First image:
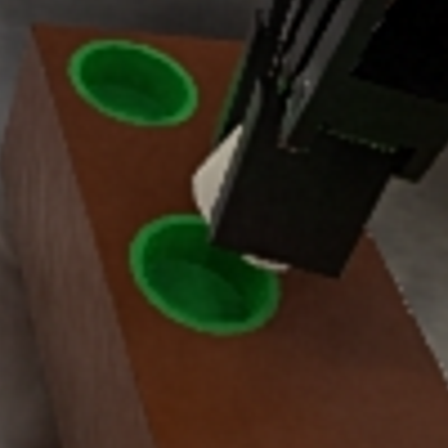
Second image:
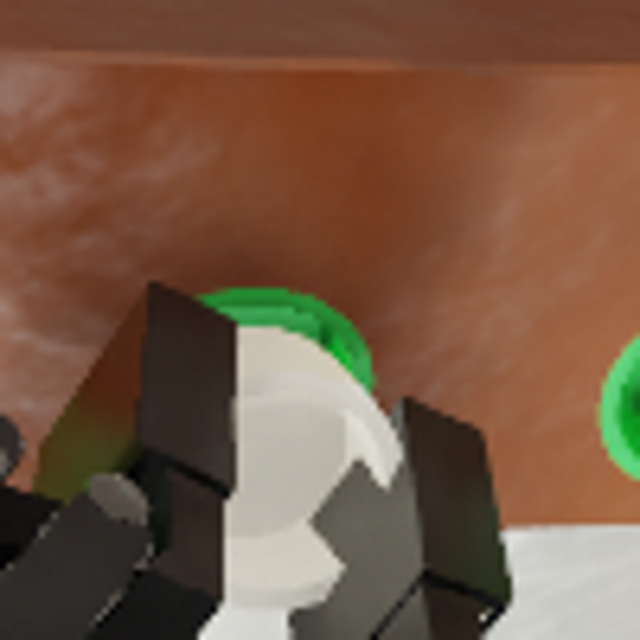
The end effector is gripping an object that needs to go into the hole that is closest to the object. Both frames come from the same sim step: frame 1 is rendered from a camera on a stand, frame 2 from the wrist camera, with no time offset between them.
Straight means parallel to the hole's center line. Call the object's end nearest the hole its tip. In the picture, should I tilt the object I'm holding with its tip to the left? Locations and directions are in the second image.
No

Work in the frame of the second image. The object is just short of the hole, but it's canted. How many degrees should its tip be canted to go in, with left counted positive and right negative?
-6°
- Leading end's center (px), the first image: (241, 222)
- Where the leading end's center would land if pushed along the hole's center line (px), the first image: (221, 264)
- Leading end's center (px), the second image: (244, 437)

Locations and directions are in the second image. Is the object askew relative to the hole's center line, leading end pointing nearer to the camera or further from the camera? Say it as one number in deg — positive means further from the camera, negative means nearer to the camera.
21

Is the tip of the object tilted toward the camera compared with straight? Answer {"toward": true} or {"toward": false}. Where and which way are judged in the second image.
{"toward": false}
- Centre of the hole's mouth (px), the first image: (206, 271)
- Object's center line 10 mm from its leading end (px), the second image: (269, 476)
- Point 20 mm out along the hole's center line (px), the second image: (281, 560)

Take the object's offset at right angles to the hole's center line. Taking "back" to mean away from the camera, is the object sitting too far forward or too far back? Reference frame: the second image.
too far forward

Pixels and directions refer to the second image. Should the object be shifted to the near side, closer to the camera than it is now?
No
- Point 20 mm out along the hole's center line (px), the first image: (253, 170)
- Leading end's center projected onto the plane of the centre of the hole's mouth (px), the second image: (225, 370)
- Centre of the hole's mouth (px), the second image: (237, 398)

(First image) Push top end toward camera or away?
toward

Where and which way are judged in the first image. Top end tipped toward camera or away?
away
